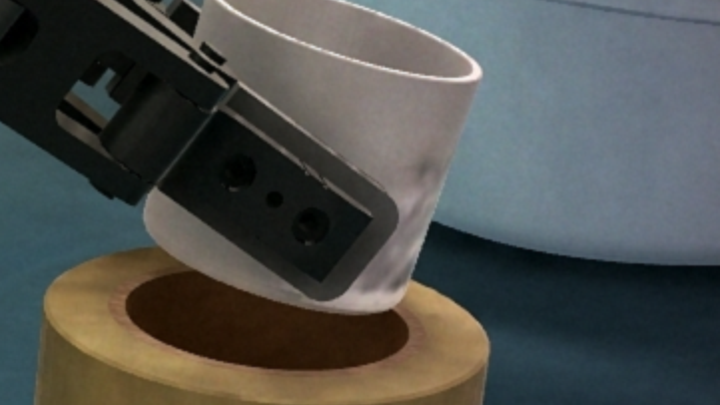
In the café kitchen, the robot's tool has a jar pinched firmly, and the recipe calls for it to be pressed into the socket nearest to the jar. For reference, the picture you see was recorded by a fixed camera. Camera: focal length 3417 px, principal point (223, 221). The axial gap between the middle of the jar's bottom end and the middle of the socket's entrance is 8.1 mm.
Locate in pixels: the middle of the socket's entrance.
(267, 317)
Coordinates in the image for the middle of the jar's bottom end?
(270, 264)
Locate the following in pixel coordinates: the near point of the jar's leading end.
(267, 302)
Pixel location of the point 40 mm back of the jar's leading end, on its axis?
(337, 53)
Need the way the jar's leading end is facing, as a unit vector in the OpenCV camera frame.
[-0.29, 0.92, 0.25]
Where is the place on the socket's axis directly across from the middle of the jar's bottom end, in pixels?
(272, 274)
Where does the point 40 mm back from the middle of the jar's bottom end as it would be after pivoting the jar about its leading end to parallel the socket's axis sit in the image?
(294, 48)
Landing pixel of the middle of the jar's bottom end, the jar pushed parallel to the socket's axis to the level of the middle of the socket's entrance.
(265, 307)
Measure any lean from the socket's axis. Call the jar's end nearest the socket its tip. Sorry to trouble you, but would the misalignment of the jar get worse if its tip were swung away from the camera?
No
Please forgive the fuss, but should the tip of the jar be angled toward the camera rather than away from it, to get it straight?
No
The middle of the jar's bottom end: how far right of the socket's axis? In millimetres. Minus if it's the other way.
-0.6
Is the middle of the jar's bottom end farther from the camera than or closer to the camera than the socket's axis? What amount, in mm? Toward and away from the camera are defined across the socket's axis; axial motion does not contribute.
Farther, 5.3 mm
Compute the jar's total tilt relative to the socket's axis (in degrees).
12°
